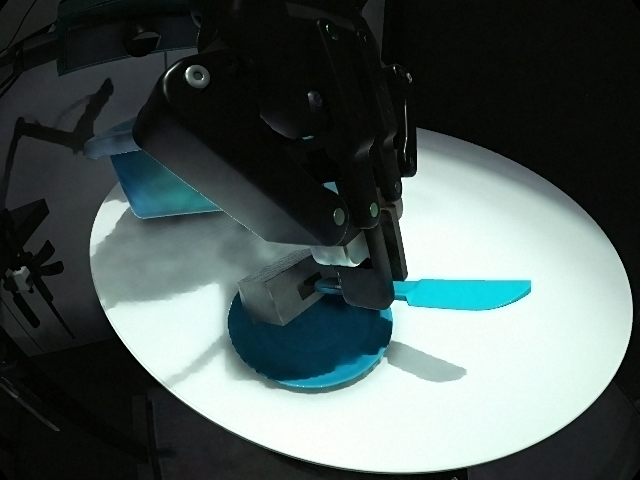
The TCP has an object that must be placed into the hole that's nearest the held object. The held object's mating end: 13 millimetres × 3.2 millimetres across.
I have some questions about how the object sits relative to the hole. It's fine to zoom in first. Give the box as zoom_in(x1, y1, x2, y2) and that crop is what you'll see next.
zoom_in(270, 230, 370, 330)
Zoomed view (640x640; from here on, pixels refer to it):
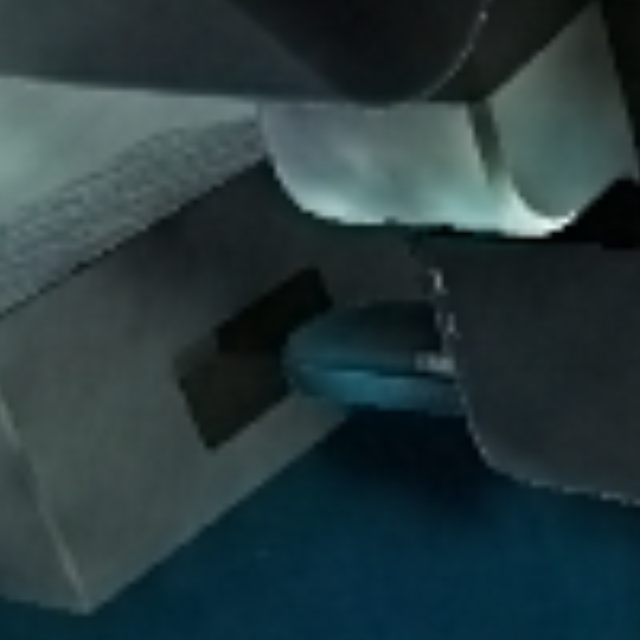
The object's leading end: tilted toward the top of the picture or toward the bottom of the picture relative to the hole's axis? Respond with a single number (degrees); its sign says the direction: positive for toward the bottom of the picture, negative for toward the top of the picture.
-4
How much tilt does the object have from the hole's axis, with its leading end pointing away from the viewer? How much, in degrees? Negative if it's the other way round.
-3
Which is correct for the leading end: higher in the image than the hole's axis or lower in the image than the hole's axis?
Higher
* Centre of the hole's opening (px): (263, 355)
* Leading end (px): (303, 342)
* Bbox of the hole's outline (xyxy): [168, 260, 349, 455]
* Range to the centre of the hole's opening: 14.8 cm
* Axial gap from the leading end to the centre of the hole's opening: 0.29 cm
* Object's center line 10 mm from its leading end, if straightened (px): (390, 341)
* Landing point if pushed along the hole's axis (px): (279, 342)
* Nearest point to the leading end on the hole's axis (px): (287, 355)
